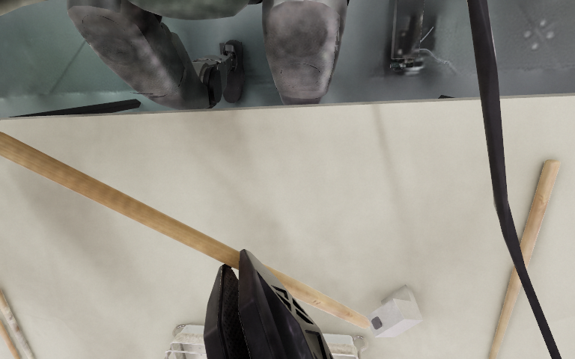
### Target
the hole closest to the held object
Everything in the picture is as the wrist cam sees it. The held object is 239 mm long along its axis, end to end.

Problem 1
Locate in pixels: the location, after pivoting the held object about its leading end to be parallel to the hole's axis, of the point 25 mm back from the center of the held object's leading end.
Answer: (347, 322)
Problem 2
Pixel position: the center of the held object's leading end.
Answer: (365, 323)
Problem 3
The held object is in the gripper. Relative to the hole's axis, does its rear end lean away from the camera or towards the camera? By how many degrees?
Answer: 12 degrees towards
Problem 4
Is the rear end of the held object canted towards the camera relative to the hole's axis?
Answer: yes
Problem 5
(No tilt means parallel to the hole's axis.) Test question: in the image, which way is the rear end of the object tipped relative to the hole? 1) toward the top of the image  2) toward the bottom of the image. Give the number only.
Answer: 1
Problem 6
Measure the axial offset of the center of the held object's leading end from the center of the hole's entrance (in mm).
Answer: 18.2
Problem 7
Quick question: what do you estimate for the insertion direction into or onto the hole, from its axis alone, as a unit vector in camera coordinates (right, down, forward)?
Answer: [0.71, 0.34, 0.62]
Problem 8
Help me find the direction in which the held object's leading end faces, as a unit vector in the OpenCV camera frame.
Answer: [0.54, 0.52, 0.67]
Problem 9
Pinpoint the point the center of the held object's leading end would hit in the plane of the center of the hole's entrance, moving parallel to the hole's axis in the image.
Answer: (377, 323)
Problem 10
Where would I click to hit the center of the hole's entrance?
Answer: (376, 323)
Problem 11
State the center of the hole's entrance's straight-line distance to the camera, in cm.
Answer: 27.4 cm
